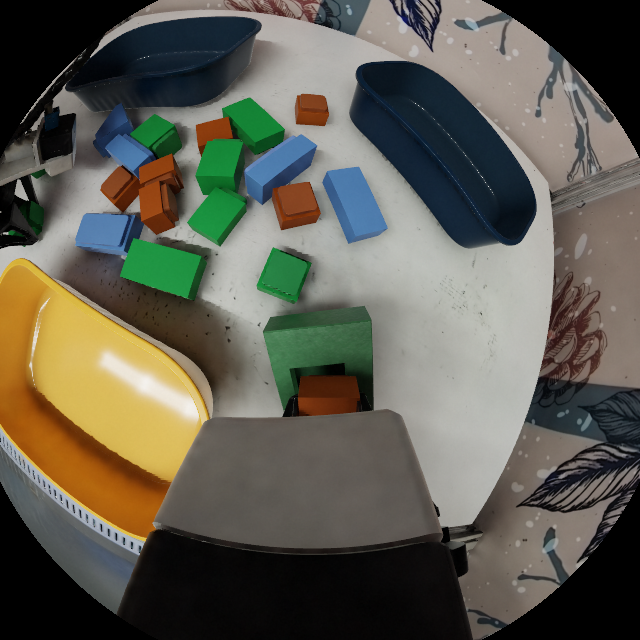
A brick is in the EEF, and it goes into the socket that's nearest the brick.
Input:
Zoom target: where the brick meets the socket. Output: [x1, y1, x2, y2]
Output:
[240, 320, 370, 450]
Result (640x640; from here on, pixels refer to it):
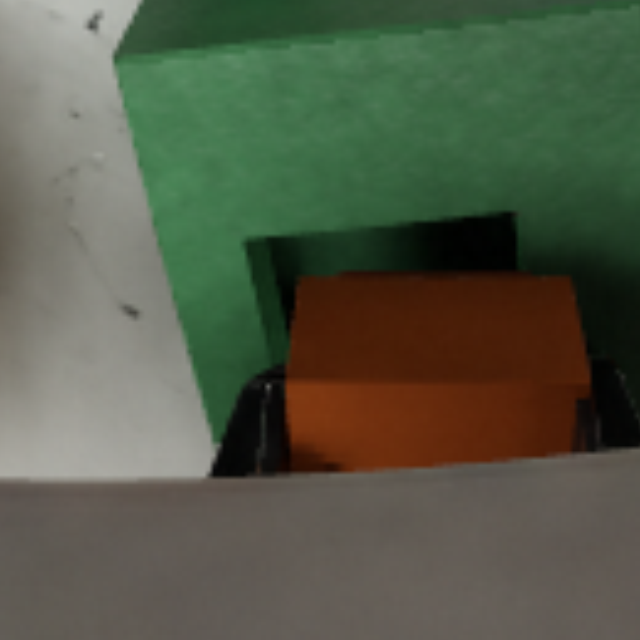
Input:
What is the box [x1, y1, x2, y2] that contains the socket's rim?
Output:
[242, 210, 536, 440]
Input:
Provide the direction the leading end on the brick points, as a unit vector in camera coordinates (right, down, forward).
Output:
[0.01, -0.39, 0.92]
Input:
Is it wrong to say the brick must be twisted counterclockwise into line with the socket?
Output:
No
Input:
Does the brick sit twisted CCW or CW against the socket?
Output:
It sits twisted 7° CW.
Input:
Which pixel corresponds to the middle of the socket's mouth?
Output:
[396, 335]
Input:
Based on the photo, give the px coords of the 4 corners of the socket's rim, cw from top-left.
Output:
[242, 239], [518, 210], [536, 417], [289, 440]
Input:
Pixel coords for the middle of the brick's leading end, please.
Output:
[432, 354]
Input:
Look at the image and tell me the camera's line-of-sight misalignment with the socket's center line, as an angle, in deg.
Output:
38 deg
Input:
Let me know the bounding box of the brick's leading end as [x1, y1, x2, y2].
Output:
[323, 268, 544, 429]
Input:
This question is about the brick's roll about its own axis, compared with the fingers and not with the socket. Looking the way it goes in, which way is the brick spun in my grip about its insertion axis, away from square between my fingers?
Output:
Clockwise
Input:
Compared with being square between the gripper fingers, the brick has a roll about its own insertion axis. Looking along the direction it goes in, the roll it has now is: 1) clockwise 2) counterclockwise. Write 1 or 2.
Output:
1
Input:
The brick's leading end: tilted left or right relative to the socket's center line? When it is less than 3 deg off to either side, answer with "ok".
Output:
ok
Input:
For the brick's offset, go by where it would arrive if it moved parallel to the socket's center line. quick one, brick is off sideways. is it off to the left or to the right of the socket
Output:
to the right
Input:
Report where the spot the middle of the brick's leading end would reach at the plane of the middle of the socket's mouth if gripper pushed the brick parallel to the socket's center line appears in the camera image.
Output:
[431, 336]
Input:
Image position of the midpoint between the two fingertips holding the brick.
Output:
[427, 395]
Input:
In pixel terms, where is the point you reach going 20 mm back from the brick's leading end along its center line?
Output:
[435, 464]
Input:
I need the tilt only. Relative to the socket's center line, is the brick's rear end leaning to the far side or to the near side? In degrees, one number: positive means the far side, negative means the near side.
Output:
+1
